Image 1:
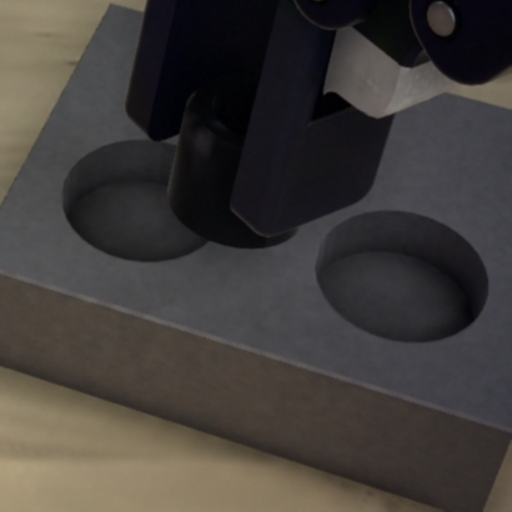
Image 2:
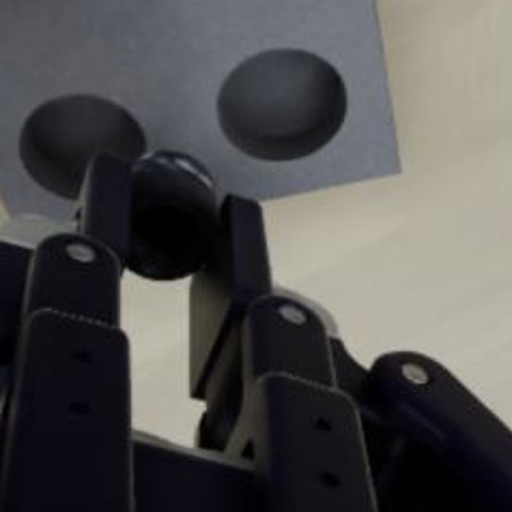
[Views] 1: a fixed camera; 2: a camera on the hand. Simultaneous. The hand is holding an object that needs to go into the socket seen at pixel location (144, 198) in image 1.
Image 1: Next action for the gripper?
Tilt the object's tail end 5° left and 8° towards the camera, pivoting on its leading end. Shift the object 13.9 mm left and 10.4 mm away from the camera. Then push it straight in.
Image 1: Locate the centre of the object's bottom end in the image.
[235, 202]
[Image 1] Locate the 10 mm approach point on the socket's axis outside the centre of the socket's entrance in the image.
[147, 155]
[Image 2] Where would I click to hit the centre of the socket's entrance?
[83, 149]
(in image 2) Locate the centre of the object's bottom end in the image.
[165, 198]
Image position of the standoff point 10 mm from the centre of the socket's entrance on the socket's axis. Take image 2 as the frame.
[78, 176]
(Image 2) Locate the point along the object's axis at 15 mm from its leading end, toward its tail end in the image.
[164, 233]
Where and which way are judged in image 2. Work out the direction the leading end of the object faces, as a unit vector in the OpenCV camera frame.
[-0.03, -0.45, 0.89]
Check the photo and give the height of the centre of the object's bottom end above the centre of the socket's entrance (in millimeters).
13.2 mm
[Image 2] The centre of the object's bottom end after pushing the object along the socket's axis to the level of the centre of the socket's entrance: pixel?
[167, 161]
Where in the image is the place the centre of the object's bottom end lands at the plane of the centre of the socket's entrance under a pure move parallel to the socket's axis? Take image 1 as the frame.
[227, 259]
